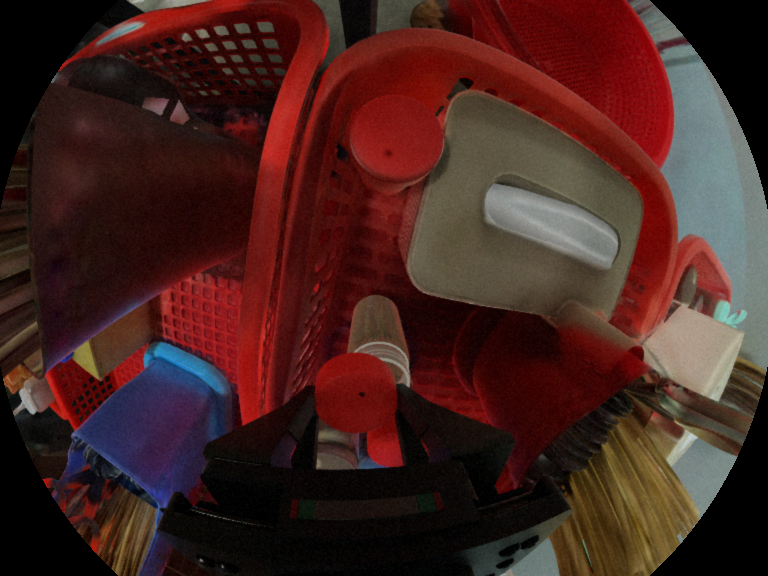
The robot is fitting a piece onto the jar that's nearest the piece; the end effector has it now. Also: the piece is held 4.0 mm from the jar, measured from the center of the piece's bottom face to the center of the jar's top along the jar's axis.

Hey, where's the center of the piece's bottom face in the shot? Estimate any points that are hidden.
(355,386)
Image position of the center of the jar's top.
(379,384)
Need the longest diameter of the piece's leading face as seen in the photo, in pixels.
79
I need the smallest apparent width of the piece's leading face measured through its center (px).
62
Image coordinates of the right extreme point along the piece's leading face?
(395,384)
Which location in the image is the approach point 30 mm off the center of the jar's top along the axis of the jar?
(381,422)
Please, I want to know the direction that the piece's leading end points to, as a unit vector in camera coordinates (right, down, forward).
[-0.12, -0.29, 0.95]
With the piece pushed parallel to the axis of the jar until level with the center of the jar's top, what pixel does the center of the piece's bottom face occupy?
(355,381)
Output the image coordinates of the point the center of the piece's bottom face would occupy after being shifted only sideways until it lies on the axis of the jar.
(379,388)
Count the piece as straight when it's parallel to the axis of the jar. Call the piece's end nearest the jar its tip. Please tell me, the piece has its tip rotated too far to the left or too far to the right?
Too far to the left.
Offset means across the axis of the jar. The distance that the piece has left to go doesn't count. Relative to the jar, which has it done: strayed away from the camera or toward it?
toward
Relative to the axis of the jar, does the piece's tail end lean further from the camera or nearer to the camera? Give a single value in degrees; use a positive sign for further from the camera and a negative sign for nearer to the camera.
-1
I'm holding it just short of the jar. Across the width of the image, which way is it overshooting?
To the left.
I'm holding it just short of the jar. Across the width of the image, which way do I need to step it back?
To the right.
